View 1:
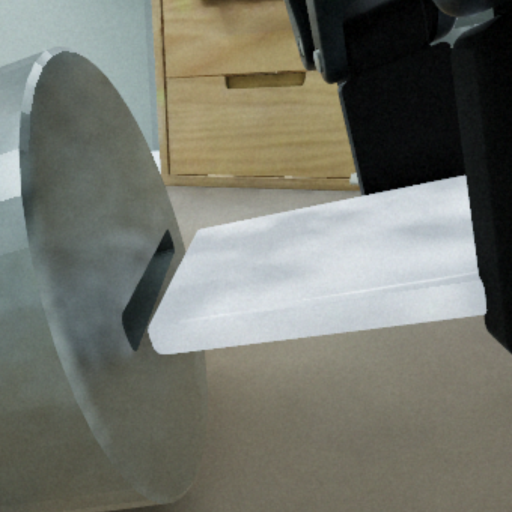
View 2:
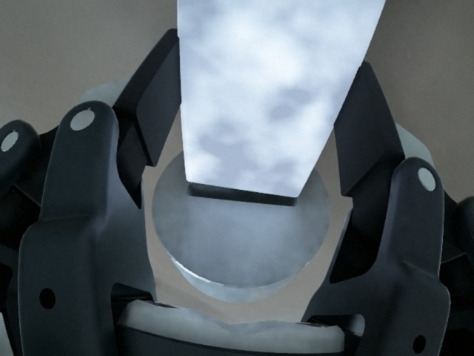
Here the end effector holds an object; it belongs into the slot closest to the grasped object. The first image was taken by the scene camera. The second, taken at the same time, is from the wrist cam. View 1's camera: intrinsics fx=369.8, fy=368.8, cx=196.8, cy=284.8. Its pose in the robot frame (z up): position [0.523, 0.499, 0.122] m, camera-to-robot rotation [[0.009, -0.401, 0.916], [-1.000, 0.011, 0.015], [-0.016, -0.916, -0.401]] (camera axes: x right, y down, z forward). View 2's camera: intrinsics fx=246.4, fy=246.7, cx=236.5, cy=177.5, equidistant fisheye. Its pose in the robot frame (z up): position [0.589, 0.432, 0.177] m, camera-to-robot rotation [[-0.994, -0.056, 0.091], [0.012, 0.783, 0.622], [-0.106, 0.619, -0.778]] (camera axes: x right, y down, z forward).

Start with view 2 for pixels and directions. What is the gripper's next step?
Swing the object's rear end 5° left, pivoting on its leading end. Shift the object 0.0019 m towards the camera. Then slide it straight in.
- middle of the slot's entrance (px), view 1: [156, 273]
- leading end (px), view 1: [179, 276]
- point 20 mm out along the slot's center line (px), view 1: [247, 251]
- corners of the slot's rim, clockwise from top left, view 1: [168, 227], [175, 249], [134, 356], [119, 318]
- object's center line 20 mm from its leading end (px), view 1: [273, 260]
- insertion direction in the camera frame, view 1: [-0.96, 0.22, 0.17]
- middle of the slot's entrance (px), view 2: [241, 195]
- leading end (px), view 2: [242, 186]
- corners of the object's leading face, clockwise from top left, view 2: [188, 172], [297, 189], [297, 199], [185, 182]
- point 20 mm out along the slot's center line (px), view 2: [243, 168]
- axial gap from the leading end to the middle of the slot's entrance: 0.0048 m
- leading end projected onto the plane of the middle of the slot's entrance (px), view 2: [242, 191]
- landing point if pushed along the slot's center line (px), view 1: [158, 281]
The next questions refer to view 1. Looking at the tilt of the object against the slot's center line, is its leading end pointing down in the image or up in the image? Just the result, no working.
up
